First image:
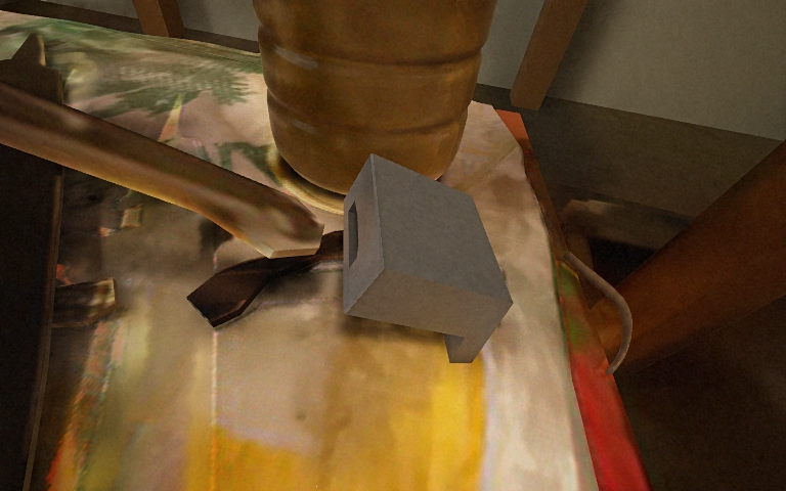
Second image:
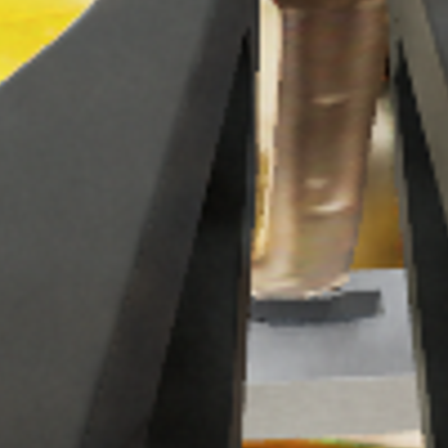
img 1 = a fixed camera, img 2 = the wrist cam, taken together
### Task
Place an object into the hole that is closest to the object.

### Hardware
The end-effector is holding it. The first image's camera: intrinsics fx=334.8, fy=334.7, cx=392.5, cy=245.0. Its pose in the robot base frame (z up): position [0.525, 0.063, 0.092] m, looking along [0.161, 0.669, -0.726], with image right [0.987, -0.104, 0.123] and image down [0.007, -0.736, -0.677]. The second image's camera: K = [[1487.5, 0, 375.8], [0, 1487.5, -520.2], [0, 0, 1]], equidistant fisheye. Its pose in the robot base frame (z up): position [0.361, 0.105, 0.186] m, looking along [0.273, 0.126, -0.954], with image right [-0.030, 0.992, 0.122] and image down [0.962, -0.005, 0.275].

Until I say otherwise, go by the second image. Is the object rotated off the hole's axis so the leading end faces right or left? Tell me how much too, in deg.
0°
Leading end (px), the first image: (322, 238)
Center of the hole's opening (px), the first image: (353, 230)
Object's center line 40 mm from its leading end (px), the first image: (98, 159)
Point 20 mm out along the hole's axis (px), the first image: (268, 204)
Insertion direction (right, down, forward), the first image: [0.86, 0.27, 0.43]
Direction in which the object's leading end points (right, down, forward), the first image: [0.81, 0.31, 0.50]
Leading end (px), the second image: (284, 290)
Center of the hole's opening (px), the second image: (317, 308)
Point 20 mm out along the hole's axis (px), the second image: (323, 260)
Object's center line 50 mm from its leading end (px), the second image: (289, 180)
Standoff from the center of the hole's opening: 7.3 mm
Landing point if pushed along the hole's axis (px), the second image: (283, 307)
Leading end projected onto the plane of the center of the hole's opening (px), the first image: (352, 247)
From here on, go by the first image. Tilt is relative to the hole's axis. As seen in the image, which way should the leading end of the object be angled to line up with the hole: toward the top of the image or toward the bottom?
top
